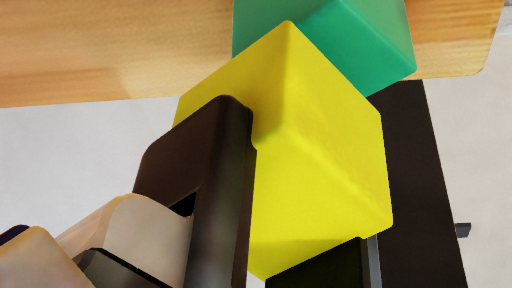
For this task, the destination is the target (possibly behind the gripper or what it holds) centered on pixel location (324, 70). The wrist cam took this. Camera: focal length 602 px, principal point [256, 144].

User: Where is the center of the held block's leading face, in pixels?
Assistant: [279, 104]
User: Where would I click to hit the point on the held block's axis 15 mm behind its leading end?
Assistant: [276, 157]
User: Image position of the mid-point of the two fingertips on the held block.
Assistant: [257, 185]
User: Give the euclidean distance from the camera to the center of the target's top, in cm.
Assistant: 13.1 cm
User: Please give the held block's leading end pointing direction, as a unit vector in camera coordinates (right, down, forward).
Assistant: [0.07, -0.69, 0.72]
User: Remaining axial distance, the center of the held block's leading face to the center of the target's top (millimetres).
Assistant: 11.1 mm
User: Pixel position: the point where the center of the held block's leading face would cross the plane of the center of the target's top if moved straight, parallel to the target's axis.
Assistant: [278, 62]
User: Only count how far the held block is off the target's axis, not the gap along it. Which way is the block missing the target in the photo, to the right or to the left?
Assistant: It's missing it to the left.
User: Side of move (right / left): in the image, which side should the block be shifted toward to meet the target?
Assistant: Right
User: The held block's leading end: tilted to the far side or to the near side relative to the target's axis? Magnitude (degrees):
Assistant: Far side, 13°
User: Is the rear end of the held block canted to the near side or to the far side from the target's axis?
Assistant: Near side
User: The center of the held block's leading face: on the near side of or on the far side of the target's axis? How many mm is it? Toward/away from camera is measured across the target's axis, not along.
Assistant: Near side, 3.4 mm
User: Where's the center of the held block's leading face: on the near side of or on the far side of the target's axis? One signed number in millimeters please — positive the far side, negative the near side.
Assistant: -3.4
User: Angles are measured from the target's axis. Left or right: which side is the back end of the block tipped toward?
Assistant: Left
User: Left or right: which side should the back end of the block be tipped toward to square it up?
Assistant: Right
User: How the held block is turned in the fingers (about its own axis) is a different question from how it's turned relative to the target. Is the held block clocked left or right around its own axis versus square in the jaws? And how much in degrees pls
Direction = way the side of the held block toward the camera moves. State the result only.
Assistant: Right, 1°
